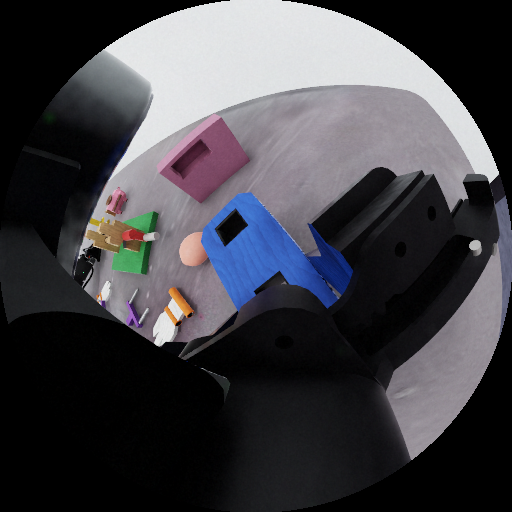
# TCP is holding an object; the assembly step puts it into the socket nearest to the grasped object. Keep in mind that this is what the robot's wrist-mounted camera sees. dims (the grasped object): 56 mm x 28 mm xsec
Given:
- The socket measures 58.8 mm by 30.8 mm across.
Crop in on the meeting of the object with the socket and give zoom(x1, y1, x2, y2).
zoom(100, 120, 330, 350)
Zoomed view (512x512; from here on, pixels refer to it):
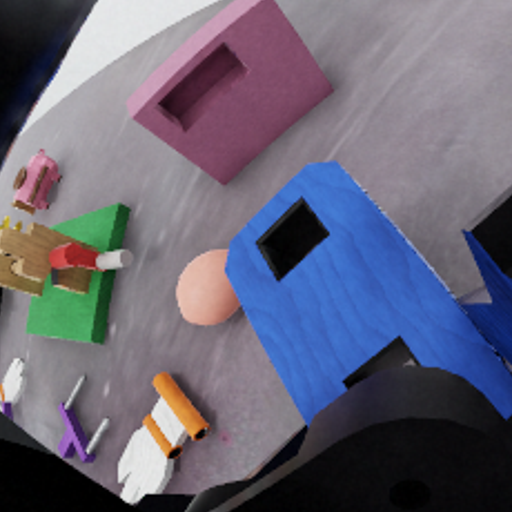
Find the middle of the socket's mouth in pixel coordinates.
[203, 88]
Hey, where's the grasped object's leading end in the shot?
[288, 216]
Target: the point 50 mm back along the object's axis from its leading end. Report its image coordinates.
[357, 317]
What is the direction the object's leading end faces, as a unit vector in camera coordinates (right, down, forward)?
[-0.52, -0.75, 0.40]
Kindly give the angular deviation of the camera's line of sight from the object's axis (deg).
51.0°
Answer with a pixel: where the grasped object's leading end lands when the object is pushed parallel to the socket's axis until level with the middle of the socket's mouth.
[191, 81]
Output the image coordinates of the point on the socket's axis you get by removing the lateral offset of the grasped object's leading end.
[303, 222]
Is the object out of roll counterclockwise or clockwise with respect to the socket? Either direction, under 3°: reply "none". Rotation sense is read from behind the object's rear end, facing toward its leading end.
counterclockwise
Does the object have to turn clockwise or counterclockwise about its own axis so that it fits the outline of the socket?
clockwise
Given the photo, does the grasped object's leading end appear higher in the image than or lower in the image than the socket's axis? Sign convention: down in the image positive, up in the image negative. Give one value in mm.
-7.5
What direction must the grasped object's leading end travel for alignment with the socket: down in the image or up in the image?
down
